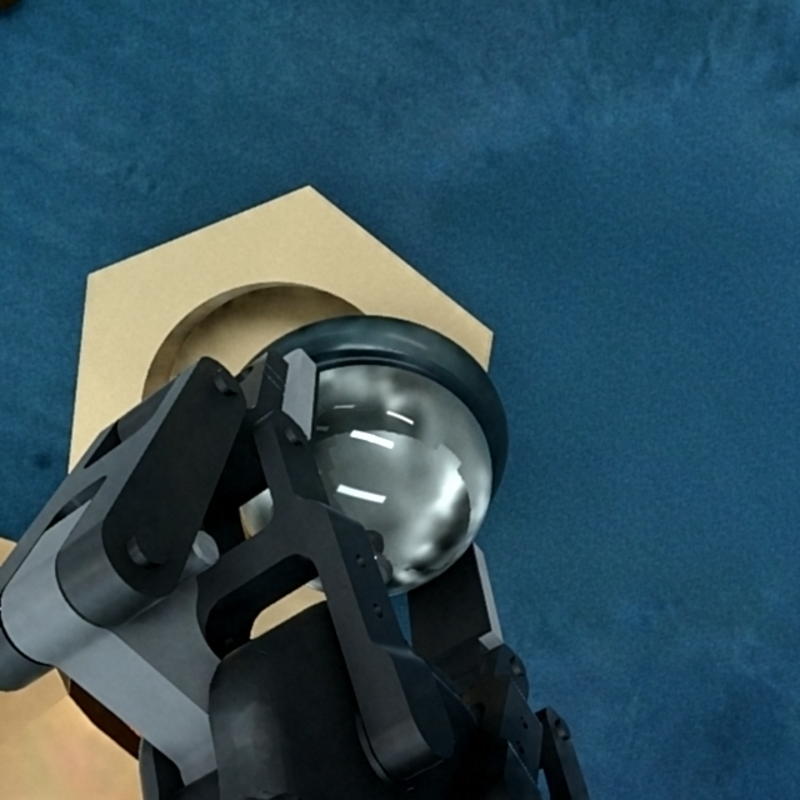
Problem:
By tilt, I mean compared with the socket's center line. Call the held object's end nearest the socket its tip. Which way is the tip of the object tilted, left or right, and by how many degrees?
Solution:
Left, 2 degrees

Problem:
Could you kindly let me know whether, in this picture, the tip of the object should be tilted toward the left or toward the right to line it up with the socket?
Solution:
The tip should be tilted toward the right.

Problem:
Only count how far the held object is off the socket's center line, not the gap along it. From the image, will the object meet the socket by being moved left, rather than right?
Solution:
Yes

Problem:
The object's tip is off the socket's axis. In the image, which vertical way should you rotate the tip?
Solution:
Down

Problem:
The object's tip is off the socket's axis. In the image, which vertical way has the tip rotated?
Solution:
Up

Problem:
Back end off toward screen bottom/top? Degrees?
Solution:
Toward screen bottom, 22°

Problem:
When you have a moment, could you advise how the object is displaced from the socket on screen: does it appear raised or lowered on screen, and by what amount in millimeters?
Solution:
Lowered, 6 mm
